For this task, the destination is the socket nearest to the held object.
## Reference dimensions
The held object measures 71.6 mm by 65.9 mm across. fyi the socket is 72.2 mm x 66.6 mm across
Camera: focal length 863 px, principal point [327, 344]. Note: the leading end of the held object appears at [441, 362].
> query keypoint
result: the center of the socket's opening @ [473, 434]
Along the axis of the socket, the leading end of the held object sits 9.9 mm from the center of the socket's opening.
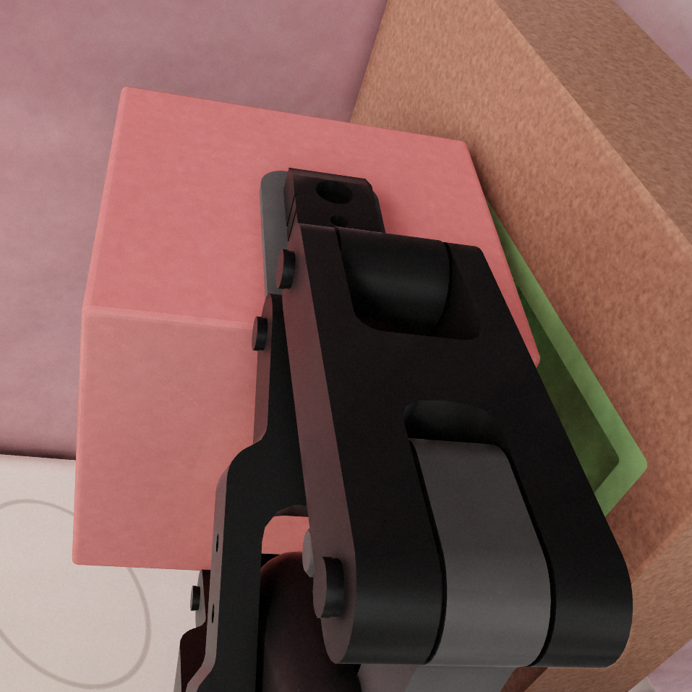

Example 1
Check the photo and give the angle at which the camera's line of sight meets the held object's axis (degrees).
70
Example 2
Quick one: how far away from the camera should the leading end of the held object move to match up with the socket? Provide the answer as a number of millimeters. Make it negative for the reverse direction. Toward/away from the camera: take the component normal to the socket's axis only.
5
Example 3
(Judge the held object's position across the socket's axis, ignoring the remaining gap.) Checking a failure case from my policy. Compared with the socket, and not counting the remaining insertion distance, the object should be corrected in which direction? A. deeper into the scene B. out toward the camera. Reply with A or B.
A
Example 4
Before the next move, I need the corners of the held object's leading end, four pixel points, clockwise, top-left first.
[467, 139], [544, 359], [415, 582], [379, 364]
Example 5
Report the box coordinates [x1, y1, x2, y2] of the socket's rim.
[381, 215, 620, 644]
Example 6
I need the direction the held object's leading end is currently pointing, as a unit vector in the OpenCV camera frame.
[0.97, 0.10, 0.21]
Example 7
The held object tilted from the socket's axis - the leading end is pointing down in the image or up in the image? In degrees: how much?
8° down
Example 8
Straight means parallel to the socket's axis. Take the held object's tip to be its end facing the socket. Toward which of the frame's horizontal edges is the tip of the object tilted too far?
Toward the bottom edge
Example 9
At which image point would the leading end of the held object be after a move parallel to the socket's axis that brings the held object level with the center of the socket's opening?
[480, 361]
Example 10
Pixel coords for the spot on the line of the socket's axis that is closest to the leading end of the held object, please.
[434, 437]
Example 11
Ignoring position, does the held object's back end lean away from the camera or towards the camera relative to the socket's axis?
Away
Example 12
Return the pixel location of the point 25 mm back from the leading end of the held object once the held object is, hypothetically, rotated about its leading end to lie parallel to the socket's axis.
[334, 367]
